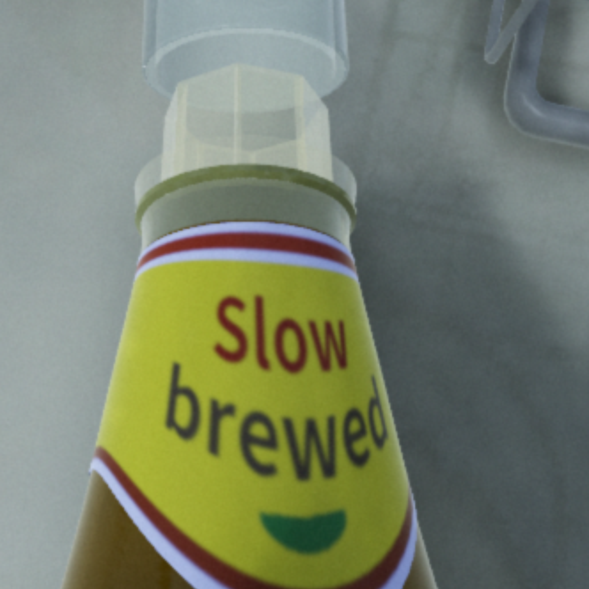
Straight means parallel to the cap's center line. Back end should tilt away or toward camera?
away

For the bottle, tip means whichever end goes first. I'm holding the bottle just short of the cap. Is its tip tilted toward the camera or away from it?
Away from the camera.

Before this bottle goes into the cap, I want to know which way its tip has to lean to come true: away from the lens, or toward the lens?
Toward the lens

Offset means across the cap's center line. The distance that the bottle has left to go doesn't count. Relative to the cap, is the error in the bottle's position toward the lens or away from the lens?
Away from the lens

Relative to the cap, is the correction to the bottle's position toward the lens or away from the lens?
Toward the lens
